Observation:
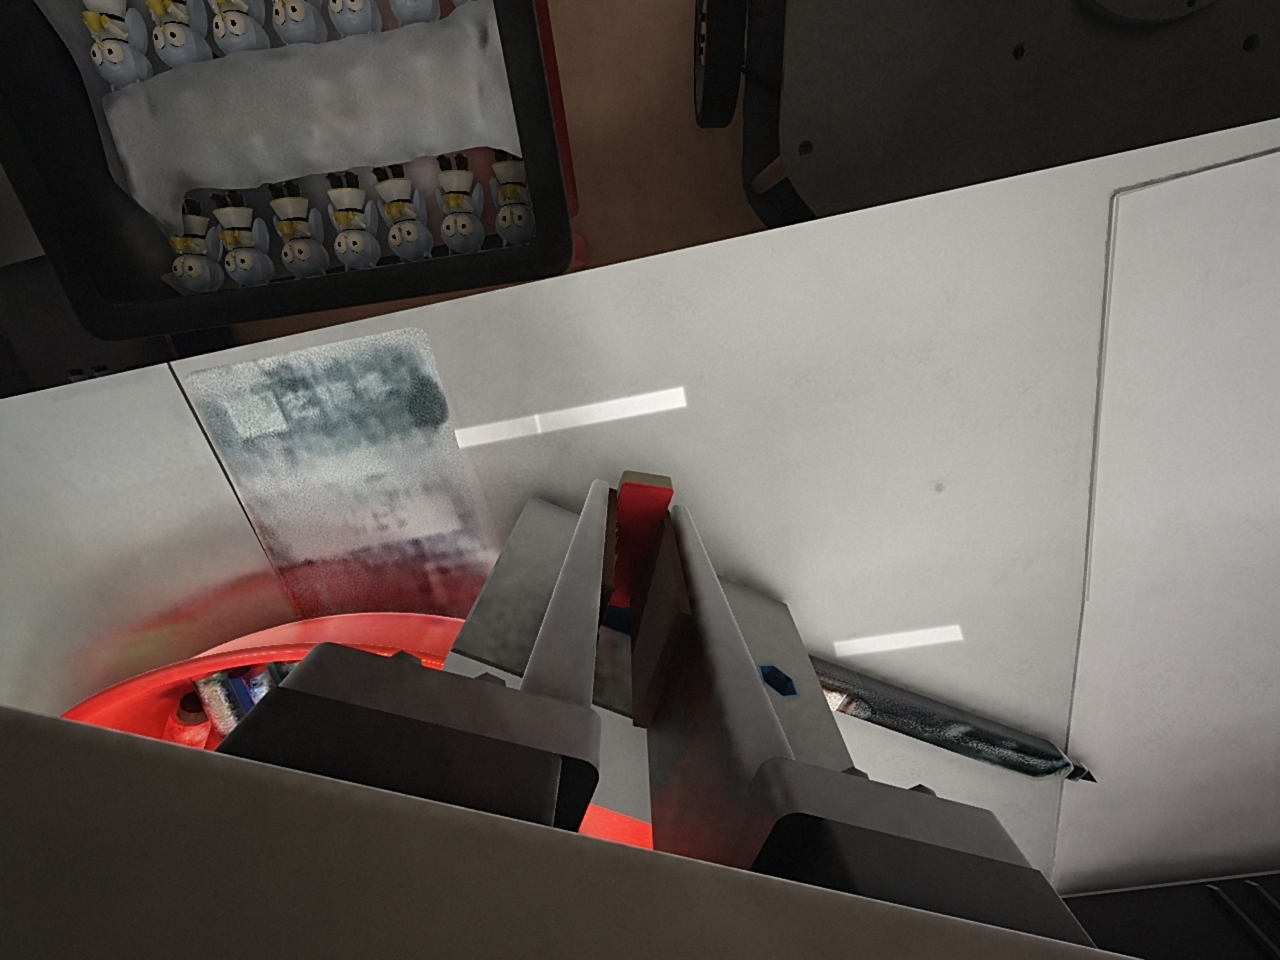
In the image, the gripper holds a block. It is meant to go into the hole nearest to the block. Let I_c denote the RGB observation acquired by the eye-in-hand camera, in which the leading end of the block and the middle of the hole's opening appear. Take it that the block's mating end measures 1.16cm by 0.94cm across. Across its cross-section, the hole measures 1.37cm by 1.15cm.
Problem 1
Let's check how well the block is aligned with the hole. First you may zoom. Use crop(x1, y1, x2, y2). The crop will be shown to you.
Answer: crop(510, 410, 780, 680)
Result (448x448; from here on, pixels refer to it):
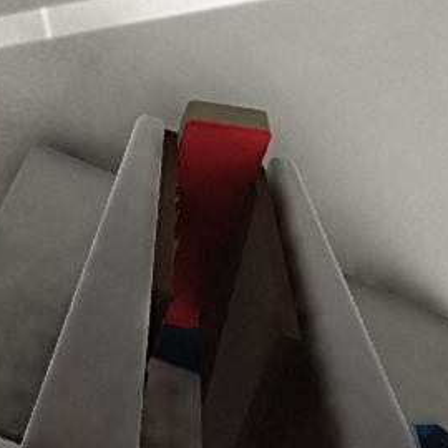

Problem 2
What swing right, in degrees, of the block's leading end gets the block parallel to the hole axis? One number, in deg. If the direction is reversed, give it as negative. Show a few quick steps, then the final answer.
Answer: Leading end at [158, 307]
30 mm back along its center line: [219, 135]
If it were straight, that would be at [243, 146]
The difference has a component of 26.0 px left
At about 6.97 px/mm, that's 26.0 / 6.97 = 3.7 mm
Its tail end leans asin(3.7 / 30) = 7° that way, so its leading end points right
=> -7

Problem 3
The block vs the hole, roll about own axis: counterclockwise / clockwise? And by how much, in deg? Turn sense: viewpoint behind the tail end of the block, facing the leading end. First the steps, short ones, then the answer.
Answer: Across its leading end, its midline runs from [124, 298] to [192, 316]
Matched to the hole, that would run from [124, 297] to [192, 317]
So it's rolled about 1° counterclockwise
=> Counterclockwise, 1°

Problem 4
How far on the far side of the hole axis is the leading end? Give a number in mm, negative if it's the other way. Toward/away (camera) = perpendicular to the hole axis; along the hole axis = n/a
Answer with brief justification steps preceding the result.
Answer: Leading end at [158, 307], hole at [175, 340]
Gap along the axis ≈ 2.5 mm
Pushed straight in, it lands at [152, 319]
Its miss has a component of 6.6 px to the far side
Scale that way ≈ 3.62 px/mm
Offset = 6.6 / 3.62 = 1.8 mm
=> 1.8

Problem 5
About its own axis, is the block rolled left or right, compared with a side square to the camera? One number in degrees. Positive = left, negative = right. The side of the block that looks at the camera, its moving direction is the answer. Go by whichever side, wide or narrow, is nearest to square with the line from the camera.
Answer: -8

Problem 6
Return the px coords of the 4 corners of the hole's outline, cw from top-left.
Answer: [138, 302], [216, 334], [215, 380], [130, 346]

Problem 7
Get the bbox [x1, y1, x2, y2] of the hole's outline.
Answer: [130, 302, 216, 380]

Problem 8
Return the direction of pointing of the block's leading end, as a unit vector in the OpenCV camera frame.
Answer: [-0.31, 0.89, 0.32]

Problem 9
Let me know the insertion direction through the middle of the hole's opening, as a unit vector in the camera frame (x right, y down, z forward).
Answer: [-0.43, 0.84, 0.33]
